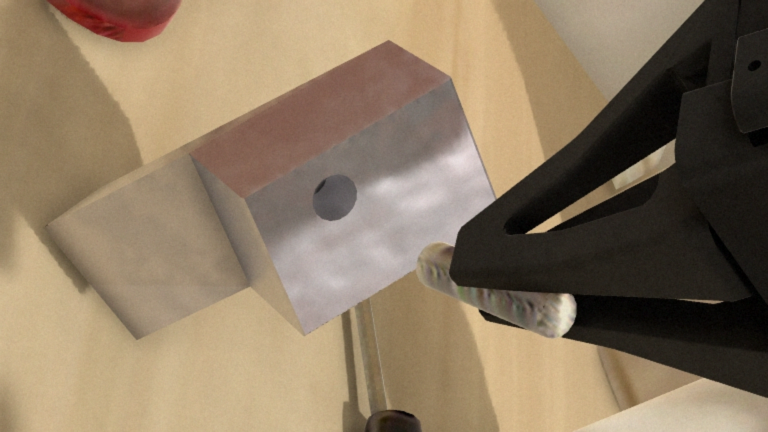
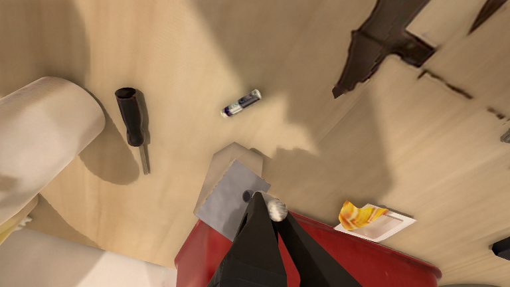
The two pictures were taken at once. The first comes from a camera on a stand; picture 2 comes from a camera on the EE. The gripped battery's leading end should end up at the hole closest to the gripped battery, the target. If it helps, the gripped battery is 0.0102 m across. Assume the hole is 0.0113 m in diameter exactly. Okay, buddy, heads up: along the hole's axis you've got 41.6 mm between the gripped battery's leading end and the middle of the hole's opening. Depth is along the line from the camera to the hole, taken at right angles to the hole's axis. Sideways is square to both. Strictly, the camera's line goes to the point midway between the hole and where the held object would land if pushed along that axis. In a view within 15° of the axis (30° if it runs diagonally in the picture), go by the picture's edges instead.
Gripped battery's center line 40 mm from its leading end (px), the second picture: (276, 209)
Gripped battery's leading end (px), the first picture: (431, 262)
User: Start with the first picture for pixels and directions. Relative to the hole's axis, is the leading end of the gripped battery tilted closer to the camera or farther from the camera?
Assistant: Closer
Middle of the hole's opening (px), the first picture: (334, 197)
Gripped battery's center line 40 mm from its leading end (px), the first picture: (546, 309)
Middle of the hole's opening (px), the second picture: (248, 196)
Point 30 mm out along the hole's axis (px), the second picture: (259, 196)
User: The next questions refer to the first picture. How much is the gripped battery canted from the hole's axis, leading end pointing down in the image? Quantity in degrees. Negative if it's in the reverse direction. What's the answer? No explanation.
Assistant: +9
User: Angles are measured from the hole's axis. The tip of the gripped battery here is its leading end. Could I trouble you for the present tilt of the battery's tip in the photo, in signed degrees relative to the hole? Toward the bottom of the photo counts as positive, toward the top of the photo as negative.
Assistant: +9°
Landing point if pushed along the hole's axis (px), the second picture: (244, 197)
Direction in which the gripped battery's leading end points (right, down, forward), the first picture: [-0.56, -0.22, 0.80]
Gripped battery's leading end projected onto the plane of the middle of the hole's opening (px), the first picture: (349, 200)
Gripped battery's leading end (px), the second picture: (258, 197)
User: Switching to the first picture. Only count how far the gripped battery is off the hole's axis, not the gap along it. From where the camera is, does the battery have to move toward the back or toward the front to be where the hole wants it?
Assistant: front
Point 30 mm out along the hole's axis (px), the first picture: (391, 241)
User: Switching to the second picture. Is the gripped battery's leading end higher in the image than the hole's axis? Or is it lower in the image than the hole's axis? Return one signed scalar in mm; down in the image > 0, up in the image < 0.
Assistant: +1.1
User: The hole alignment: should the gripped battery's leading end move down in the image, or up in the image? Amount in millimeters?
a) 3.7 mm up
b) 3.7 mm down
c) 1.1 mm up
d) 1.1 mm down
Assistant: c
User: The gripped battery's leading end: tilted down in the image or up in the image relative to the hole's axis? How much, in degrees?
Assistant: Up, 9°
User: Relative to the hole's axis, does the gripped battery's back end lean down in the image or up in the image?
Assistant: Down
